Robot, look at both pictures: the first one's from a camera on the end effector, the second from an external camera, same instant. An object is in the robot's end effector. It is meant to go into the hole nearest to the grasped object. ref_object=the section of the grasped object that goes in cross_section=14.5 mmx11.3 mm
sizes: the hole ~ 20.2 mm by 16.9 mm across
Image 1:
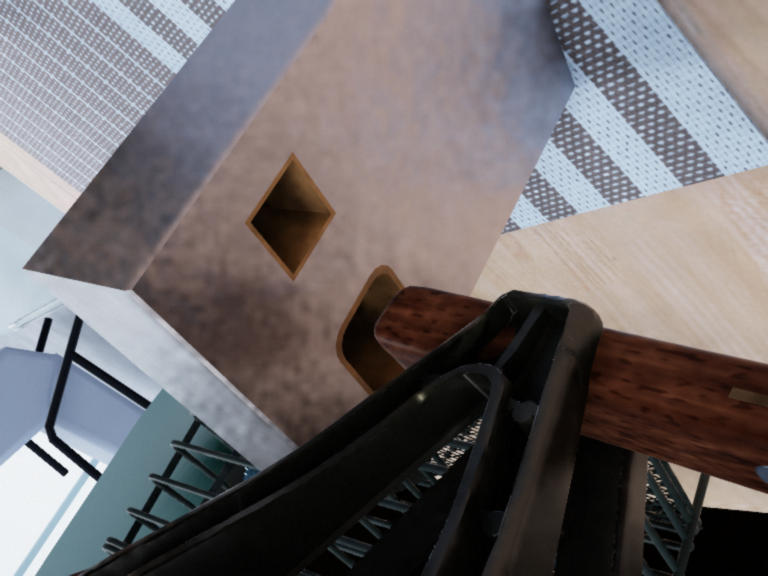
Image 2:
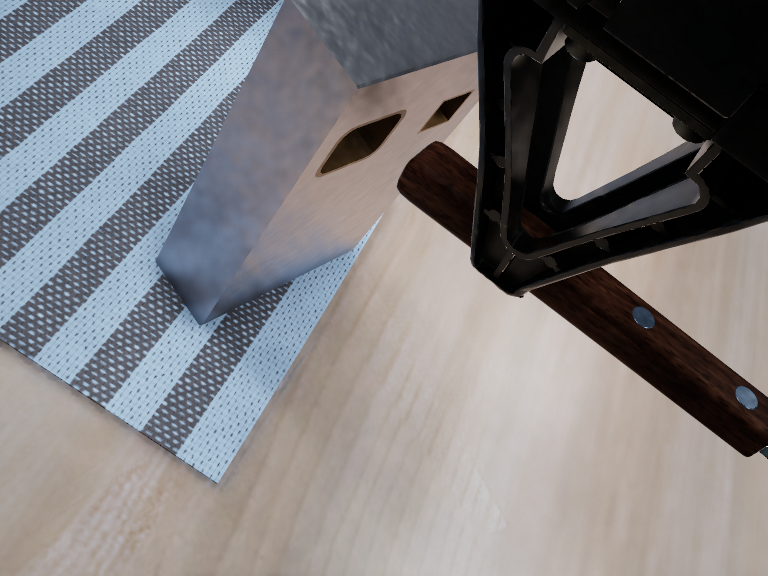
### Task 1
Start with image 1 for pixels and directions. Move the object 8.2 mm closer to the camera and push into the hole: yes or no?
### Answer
No. That move goes the wrong way. Swing the object's rear end 3° up in the image and 15° farther from the camera, pivoting on its leading end. Shift the object 8.2 mm farther from the camera. Then slide it straight in.
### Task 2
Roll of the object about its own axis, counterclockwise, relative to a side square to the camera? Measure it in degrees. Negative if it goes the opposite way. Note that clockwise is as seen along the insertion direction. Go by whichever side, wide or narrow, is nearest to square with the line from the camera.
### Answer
-24
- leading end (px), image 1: (408, 331)
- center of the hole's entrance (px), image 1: (385, 338)
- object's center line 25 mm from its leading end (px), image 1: (525, 364)
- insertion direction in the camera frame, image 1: [-0.79, -0.13, 0.60]
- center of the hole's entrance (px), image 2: (361, 143)
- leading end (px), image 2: (414, 162)
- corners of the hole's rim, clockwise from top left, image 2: (346, 132), (406, 110), (374, 153), (315, 177)
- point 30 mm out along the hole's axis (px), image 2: (438, 245)
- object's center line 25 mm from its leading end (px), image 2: (498, 227)
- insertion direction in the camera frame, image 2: [-0.59, -0.80, 0.14]
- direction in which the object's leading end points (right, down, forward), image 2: [-0.77, -0.62, 0.13]
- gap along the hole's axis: 10.1 mm
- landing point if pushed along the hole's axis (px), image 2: (388, 129)
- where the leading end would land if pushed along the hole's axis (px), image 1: (358, 322)
